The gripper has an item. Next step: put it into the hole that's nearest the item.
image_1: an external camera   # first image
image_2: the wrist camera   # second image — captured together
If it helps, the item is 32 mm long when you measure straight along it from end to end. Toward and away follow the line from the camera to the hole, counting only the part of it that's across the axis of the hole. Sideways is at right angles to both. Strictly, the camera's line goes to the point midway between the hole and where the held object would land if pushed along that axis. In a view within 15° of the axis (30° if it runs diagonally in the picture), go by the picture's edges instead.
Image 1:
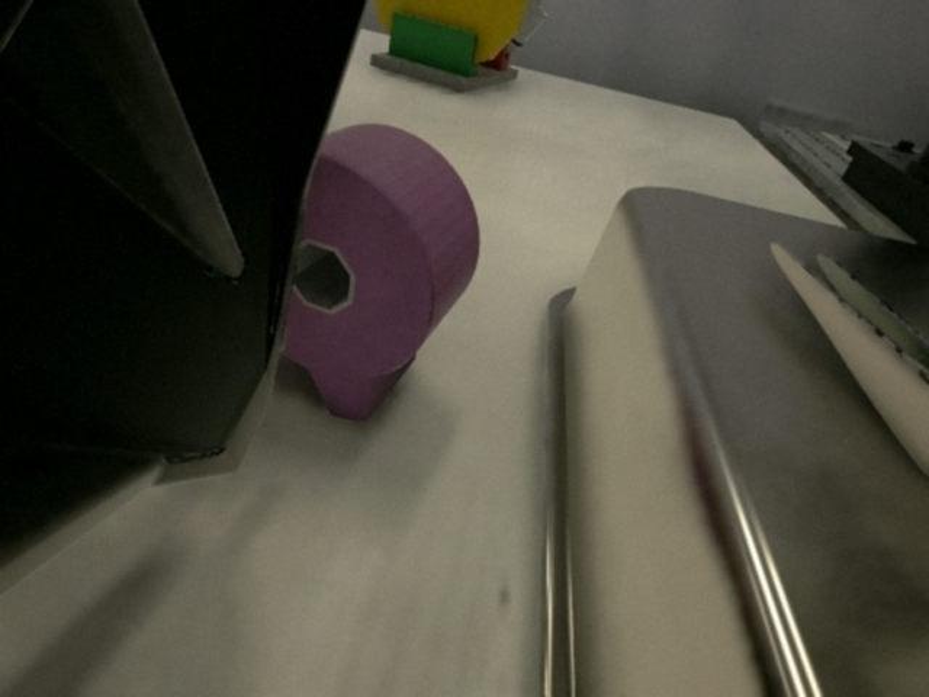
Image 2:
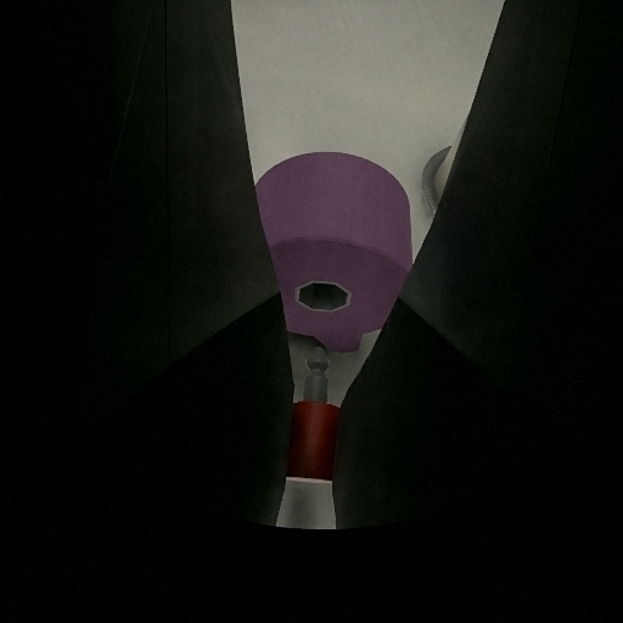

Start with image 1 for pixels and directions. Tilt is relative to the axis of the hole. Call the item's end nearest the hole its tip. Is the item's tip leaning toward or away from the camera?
It's leaning toward the camera.

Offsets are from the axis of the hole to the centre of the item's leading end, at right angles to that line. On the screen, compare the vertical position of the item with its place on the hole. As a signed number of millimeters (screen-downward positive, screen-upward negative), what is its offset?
+3 mm

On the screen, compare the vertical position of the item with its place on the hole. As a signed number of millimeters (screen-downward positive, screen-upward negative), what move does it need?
-3 mm

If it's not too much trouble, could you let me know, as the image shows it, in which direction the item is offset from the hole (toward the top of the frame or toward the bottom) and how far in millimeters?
Toward the bottom of the frame, 3 mm

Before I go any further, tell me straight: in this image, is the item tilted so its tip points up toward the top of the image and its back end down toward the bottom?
Yes

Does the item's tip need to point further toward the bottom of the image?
Yes

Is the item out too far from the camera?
Yes
